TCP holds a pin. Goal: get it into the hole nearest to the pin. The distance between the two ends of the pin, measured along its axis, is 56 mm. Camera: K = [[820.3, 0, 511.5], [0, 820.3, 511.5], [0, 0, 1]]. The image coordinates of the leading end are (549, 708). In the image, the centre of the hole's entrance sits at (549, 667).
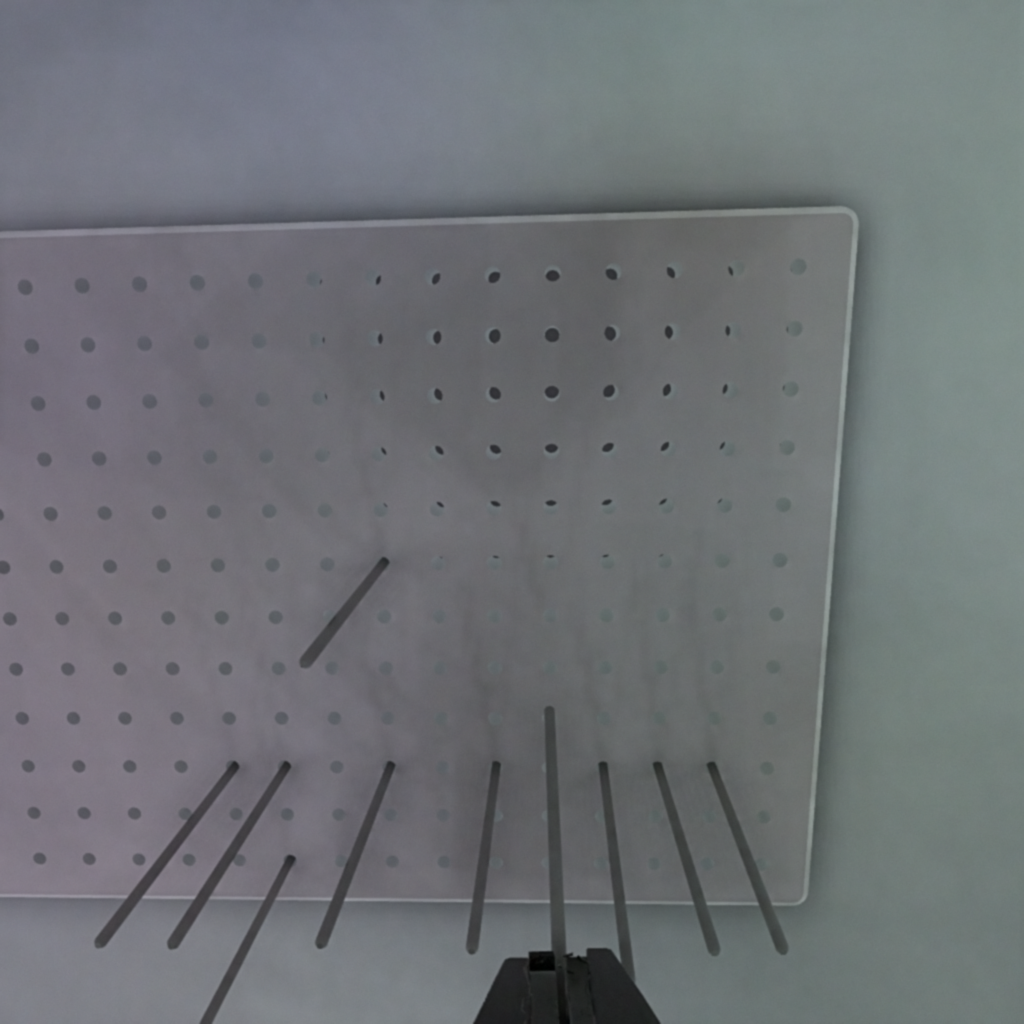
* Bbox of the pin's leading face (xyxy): [544, 703, 554, 712]
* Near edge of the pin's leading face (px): (549, 703)
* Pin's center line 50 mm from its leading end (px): (561, 1003)
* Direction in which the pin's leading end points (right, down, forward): [0.02, -0.40, 0.92]
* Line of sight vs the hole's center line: 22°
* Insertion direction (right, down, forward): [0.05, -0.19, 0.98]
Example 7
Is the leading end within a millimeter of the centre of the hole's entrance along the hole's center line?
No
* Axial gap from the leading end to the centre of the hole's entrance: 16.2 mm
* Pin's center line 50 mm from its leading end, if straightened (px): (548, 919)
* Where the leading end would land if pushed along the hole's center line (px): (549, 669)
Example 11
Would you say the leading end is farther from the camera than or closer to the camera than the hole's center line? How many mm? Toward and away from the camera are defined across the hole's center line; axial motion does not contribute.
Farther, 0.4 mm
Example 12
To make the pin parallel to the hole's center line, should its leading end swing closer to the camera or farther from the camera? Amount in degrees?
Farther, 12°
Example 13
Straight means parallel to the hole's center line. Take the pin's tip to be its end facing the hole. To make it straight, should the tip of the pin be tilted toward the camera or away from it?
The tip should be tilted 12° away from the camera.
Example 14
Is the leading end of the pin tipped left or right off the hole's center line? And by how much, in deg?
Left, 1°
